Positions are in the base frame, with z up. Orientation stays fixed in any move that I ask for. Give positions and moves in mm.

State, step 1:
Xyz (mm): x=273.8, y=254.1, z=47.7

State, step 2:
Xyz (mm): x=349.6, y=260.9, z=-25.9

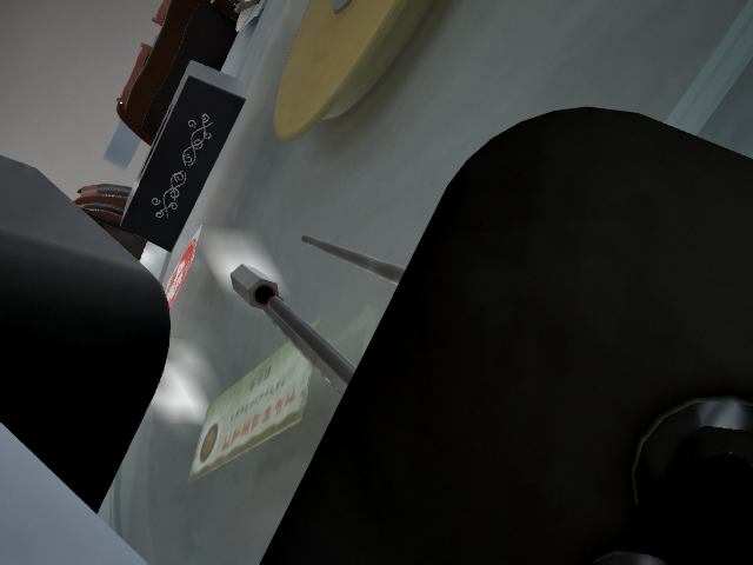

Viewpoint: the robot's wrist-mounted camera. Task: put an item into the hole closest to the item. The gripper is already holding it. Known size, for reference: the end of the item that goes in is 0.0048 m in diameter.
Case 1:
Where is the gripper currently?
x=349.6, y=260.9, z=-25.9
